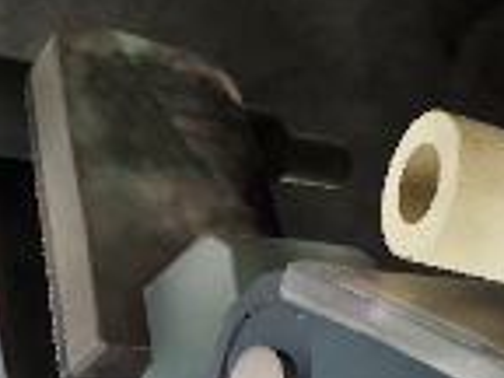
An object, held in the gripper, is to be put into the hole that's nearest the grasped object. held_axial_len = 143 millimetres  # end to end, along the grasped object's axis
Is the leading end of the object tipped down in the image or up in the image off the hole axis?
Up
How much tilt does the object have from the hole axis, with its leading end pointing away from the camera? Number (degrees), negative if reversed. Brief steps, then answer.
If it were straight, the object would be seen about 68° from end-on
It's seen about 46° from end-on
Its back end leans 68 - 46 = 22° closer to the camera, so its leading end points farther from the camera
Final answer: 22
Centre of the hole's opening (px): [418, 183]
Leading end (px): [335, 164]
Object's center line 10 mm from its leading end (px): [276, 154]
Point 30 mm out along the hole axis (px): [204, 125]
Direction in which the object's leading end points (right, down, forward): [0.76, 0.15, 0.63]
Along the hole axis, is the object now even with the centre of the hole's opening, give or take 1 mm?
No
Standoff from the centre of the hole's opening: 12.3 mm
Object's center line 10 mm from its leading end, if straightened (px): [262, 144]
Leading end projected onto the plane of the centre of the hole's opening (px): [419, 186]
